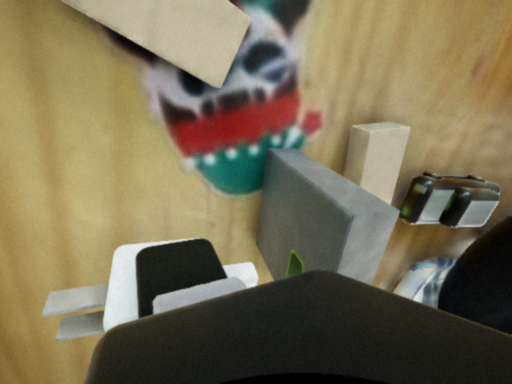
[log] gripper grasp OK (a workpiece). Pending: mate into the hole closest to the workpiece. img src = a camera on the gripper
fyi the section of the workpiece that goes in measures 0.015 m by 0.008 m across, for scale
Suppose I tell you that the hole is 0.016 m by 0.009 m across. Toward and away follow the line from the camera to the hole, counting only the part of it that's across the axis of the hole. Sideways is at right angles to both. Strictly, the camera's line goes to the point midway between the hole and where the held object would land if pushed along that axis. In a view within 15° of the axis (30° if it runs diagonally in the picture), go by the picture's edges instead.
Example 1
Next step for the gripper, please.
Tilt the workpiece's rear end 3.5 degrees away from the camera, pivoting on its leading end. Roll it 10.3 degrees counterclockwise, as seen from its rear end. Shift the workpiece 2 mm away from the camera. Then slide it straight in.
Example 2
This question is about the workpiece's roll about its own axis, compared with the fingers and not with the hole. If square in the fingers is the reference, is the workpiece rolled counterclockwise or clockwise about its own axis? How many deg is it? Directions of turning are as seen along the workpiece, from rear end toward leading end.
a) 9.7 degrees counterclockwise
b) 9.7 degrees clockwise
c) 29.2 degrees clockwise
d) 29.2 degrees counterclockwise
b
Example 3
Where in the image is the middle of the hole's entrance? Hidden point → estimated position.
(293, 274)
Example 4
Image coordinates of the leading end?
(252, 282)
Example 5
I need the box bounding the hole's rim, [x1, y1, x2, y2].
[285, 250, 303, 298]
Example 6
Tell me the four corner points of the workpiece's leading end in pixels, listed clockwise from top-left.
(253, 259), (260, 278), (252, 304), (246, 285)
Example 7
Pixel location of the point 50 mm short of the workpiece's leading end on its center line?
(84, 311)
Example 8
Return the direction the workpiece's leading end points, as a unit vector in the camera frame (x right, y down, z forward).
[0.93, -0.03, 0.37]
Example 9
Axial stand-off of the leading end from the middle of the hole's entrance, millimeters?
17 mm
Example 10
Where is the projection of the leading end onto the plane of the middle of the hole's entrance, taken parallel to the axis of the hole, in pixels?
(296, 274)
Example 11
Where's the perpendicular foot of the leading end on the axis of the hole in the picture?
(251, 281)
